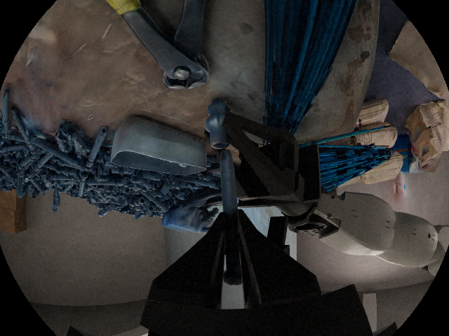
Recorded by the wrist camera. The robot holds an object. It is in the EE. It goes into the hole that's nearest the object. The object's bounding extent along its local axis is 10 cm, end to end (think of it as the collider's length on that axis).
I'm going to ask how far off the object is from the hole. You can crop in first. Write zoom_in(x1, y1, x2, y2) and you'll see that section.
zoom_in(180, 120, 280, 220)
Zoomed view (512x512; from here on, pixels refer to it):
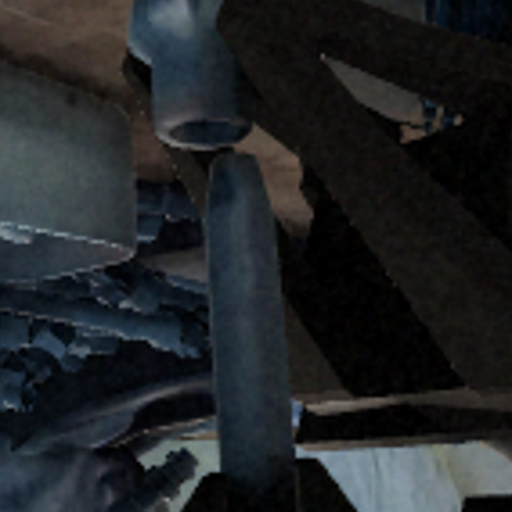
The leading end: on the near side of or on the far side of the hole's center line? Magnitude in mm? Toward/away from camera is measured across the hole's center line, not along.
1 mm to the near side
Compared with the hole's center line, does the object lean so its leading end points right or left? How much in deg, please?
2° left
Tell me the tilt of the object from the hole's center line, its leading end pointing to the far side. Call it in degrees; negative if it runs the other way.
1
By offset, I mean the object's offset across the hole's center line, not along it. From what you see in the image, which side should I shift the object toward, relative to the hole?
The left
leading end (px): (233, 160)
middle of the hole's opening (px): (203, 132)
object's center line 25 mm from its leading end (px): (247, 324)
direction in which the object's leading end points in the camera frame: [-0.07, -0.97, 0.25]
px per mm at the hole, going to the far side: 2.4
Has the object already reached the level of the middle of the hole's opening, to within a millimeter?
no
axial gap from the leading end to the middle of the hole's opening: 5 mm
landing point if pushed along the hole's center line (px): (232, 129)
